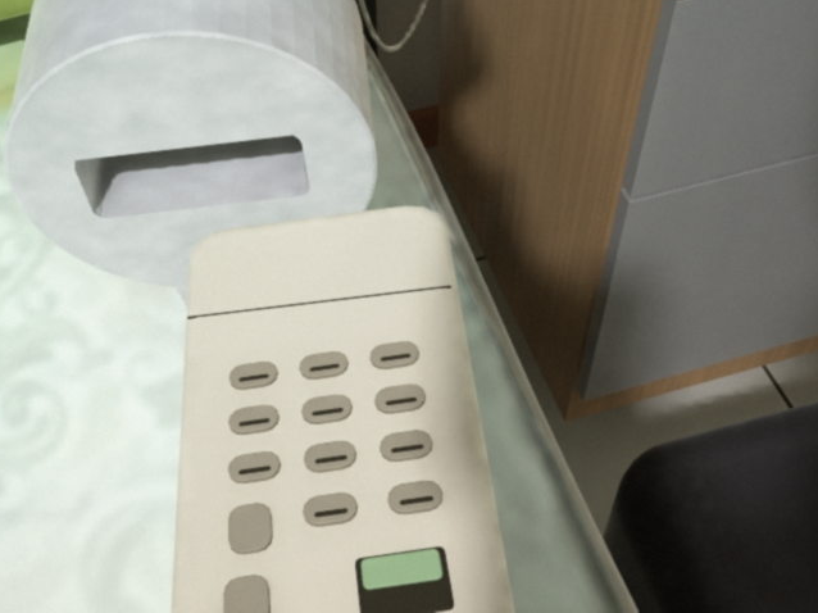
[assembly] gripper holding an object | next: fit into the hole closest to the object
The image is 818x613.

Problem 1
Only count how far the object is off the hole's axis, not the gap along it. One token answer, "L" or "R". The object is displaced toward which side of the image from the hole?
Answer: R

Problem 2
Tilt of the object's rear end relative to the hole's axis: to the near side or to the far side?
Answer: near side

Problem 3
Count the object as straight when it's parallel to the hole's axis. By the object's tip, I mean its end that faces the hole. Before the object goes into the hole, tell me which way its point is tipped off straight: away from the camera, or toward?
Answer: Away

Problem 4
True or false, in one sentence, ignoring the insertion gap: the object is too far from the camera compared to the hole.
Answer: False, it is not too far from the camera.

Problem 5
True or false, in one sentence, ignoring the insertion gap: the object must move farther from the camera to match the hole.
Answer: True, it must move farther from the camera.
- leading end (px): (320, 243)
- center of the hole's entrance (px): (194, 178)
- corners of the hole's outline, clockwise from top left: (70, 160), (300, 134), (311, 194), (96, 219)
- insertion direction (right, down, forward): [-0.06, -0.76, 0.64]
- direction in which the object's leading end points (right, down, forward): [-0.07, -0.71, 0.70]
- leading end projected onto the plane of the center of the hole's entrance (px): (313, 129)
